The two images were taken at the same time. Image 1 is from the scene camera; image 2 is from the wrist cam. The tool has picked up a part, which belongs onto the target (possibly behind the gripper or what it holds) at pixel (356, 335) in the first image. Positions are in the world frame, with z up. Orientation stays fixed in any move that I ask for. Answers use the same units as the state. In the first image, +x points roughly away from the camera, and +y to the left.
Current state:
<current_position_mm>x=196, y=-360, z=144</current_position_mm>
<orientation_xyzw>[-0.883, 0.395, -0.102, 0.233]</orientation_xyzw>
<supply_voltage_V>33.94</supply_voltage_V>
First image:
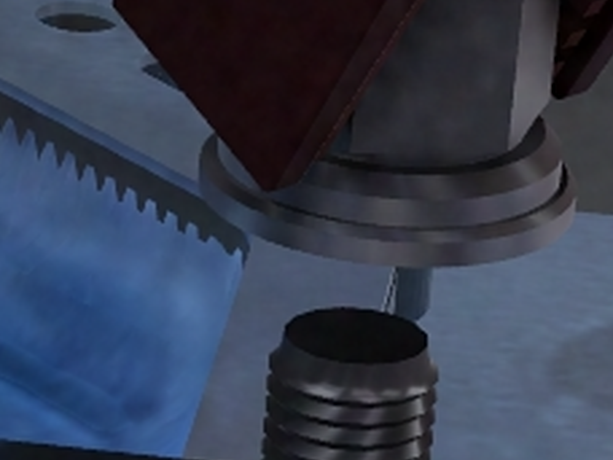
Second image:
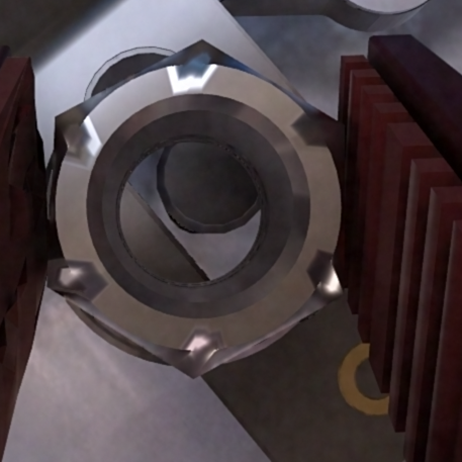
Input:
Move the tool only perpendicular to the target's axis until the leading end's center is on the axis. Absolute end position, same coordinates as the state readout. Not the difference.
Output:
x=202, y=-359, z=144
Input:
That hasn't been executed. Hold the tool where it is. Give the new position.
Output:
x=196, y=-360, z=144
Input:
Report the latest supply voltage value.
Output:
33.94 V
